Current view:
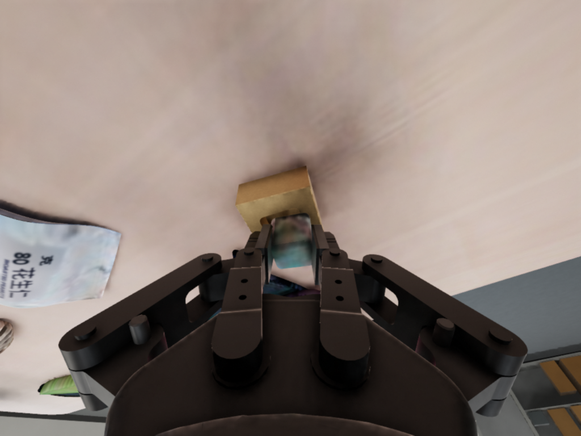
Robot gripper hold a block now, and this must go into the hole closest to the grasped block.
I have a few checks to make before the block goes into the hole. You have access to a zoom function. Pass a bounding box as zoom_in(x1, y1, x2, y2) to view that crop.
zoom_in(240, 200, 340, 300)
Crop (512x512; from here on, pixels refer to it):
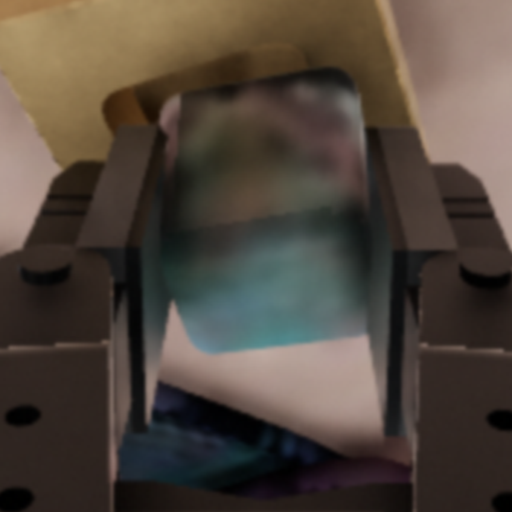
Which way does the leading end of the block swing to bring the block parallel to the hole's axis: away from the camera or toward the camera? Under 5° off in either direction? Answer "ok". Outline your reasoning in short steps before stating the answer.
If it were straight, the block would be seen about 46° from end-on
It's seen about 47° from end-on
Its tail end leans 47 - 46 = 1° away from the camera, so its leading end points toward the camera
Answer: ok
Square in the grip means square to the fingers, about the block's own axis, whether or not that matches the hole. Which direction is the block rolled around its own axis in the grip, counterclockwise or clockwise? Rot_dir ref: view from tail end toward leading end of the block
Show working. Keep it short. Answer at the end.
Across its leading end, its midline runs from [181, 148] to [362, 126]
Square in the fingers, that would run from [179, 136] to [362, 138]
So it's rolled about 11° counterclockwise
Answer: Counterclockwise
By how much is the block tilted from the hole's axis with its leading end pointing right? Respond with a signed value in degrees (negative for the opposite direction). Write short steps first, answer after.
Leading end at [270, 137]
20 mm back along its center line: [269, 257]
If it were straight, that would be at [280, 254]
The difference has a component of 11.0 px left
At about 8.22 px/mm, that's 11.0 / 8.22 = 1.3 mm
Its tail end leans asin(1.3 / 20) = 4° that way, so its leading end points right
Answer: 4
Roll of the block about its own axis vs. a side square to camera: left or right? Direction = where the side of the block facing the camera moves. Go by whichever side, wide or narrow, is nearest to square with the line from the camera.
Left
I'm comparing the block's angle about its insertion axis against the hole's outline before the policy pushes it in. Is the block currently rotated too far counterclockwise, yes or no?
No.
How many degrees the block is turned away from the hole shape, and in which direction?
5° clockwise
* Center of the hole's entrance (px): [225, 140]
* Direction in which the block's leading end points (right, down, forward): [0.01, -0.71, 0.71]
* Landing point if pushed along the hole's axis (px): [270, 130]
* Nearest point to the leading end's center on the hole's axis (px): [225, 147]
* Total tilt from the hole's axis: 4°
